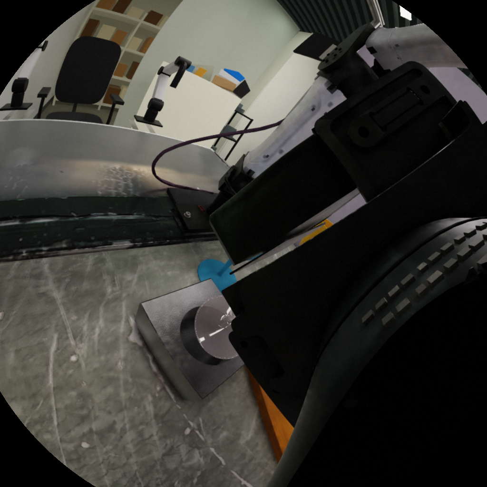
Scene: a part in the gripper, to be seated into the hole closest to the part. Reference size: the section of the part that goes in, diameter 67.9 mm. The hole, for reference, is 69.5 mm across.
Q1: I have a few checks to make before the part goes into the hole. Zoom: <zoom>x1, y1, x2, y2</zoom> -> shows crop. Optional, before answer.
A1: <zoom>170, 280, 290, 400</zoom>
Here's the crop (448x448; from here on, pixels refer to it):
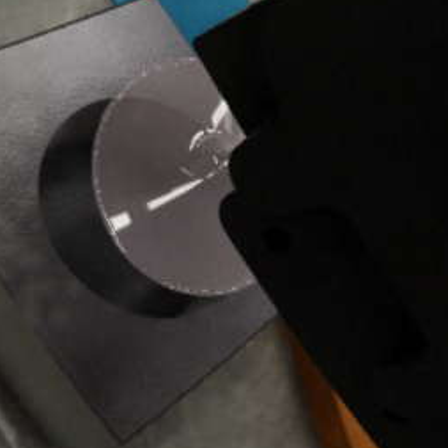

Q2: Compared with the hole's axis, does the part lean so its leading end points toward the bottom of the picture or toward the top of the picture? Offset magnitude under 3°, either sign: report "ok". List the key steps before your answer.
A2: Leading end at (203, 175)
10 mm back along its center line: (222, 171)
If it were straight, that would be at (221, 162)
The difference has a component of 8.1 px toward the bottom of the picture
At about 3.71 px/mm, that's 8.1 / 3.71 = 2.2 mm
Its tail end leans asin(2.2 / 10) = 13° that way, so its leading end points toward the top of the picture
Answer: Up

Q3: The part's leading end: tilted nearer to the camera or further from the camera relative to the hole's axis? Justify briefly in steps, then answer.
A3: Leading end at (203, 175)
10 mm back along its center line: (222, 171)
If it were straight, that would be at (221, 162)
The difference has a component of 3.5 px nearer to the camera
At about 2.88 px/mm, that's 3.5 / 2.88 = 1.2 mm
Its tail end leans asin(1.2 / 10) = 7° that way, so its leading end points further from the camera
Answer: Further

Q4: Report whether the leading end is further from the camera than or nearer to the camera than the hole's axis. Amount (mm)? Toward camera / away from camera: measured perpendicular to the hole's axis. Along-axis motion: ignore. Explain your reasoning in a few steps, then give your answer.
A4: Leading end at (203, 175), hole at (153, 202)
Gap along the axis ≈ 17.1 mm
Pushed straight in, it lands at (175, 196)
Its miss has a component of 21.5 px further from the camera
Scale that way ≈ 2.8 px/mm
Offset = 21.5 / 2.8 = 7.7 mm
Answer: Further, 7.7 mm

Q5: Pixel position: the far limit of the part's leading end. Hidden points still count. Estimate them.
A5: (280, 118)

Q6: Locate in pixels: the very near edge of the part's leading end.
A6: (110, 240)

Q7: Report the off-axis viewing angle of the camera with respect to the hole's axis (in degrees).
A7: 33°

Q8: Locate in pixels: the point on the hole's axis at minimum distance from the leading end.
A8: (180, 182)
